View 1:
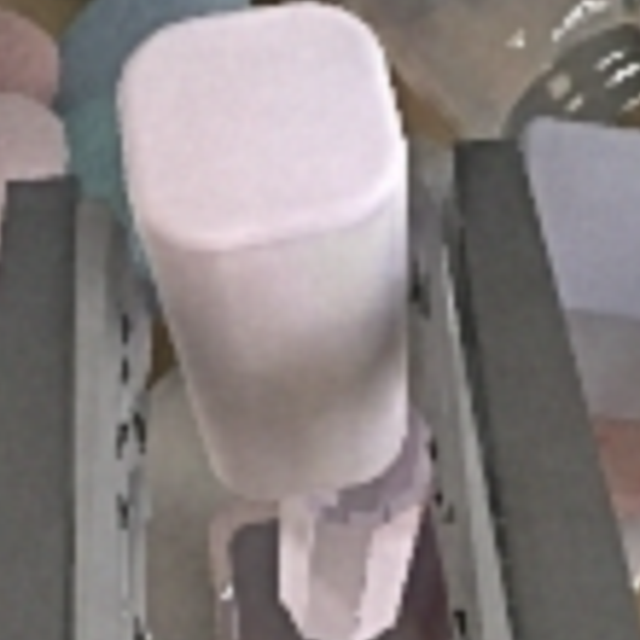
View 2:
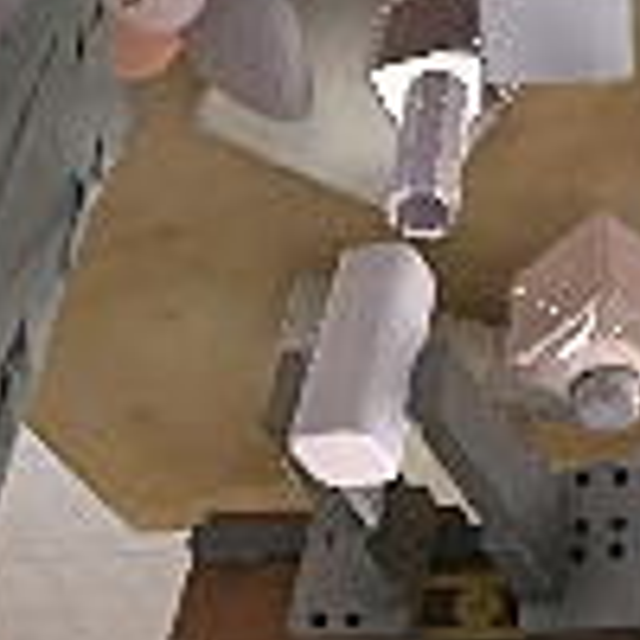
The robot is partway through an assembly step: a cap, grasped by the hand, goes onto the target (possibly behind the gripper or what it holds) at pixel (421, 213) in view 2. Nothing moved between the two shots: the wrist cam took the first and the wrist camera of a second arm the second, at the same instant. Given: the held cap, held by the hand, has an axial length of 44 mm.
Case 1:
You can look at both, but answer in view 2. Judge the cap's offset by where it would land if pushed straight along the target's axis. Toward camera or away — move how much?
2.9 mm toward the camera.
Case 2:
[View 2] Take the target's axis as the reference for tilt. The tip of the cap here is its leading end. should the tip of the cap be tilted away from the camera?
yes
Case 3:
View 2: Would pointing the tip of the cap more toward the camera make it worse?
Yes
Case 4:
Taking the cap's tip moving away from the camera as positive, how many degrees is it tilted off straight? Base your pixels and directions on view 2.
-2.3°
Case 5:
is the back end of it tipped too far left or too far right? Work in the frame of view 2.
left
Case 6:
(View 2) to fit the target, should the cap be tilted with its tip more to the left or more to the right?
left
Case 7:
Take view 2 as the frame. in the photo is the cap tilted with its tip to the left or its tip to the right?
right
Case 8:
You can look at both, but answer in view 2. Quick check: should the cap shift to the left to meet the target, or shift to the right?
It should shift to the right.
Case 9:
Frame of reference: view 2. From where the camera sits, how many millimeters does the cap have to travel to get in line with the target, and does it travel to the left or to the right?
4.7 mm, to the right
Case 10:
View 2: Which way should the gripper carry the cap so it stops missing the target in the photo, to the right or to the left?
It should carry it to the right.
